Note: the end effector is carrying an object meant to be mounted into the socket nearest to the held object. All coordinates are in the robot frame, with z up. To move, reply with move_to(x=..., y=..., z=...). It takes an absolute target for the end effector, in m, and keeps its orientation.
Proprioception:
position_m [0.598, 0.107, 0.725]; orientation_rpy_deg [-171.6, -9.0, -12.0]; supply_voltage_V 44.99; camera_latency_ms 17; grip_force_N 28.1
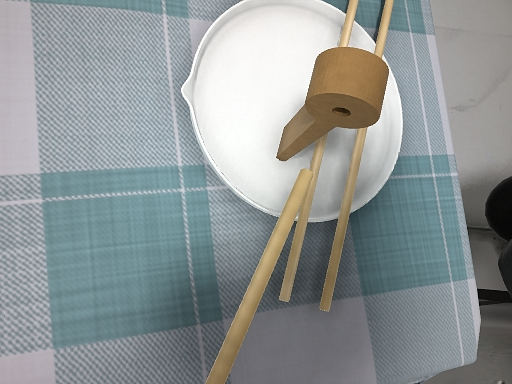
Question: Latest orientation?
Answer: [-171.6, -9.0, -12.0]
